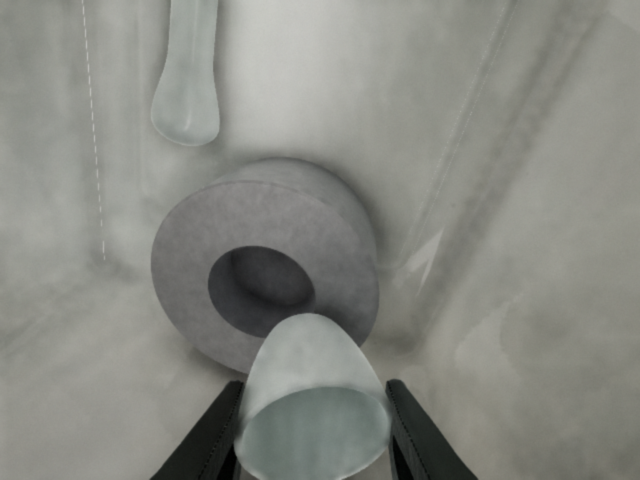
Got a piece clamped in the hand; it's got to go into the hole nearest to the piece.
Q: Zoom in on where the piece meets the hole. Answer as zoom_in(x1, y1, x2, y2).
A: zoom_in(170, 130, 520, 480)
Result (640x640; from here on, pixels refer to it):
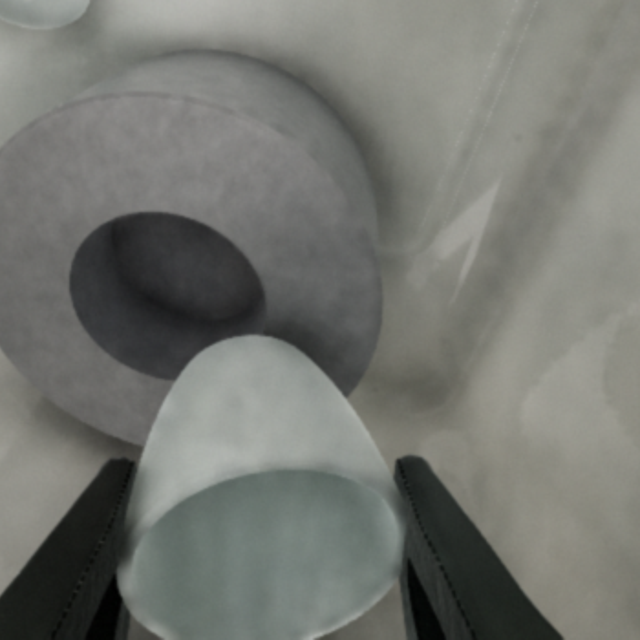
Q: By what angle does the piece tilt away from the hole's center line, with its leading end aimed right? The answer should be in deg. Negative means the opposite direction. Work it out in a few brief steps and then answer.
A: Leading end at (246, 386)
30 mm back along its center line: (263, 520)
If it were straight, that would be at (213, 520)
The difference has a component of 46.7 px right
At about 6.23 px/mm, that's 46.7 / 6.23 = 7.5 mm
Its tail end leans asin(7.5 / 30) = 14° that way, so its leading end points left
=> -14
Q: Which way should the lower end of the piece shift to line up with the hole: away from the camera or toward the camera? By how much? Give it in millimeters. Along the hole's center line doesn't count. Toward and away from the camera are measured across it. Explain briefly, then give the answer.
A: Leading end at (246, 386), hole at (166, 302)
Gap along the axis ≈ 4.9 mm
Pushed straight in, it lands at (250, 370)
Its miss has a component of 35.2 px away from the camera
Scale that way ≈ 3.71 px/mm
Offset = 35.2 / 3.71 = 9.5 mm
=> toward, 9.5 mm
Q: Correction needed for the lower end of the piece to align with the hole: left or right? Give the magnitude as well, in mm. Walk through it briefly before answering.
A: Leading end at (246, 386), hole at (166, 302)
Gap along the axis ≈ 4.9 mm
Pushed straight in, it lands at (250, 370)
Its miss has a component of 101.9 px right
Scale that way ≈ 4.74 px/mm
Offset = 101.9 / 4.74 = 21.5 mm
=> left, 21.5 mm
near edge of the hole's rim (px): (192, 219)
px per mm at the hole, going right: 4.8
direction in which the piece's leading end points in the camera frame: [-0.14, -0.42, 0.90]
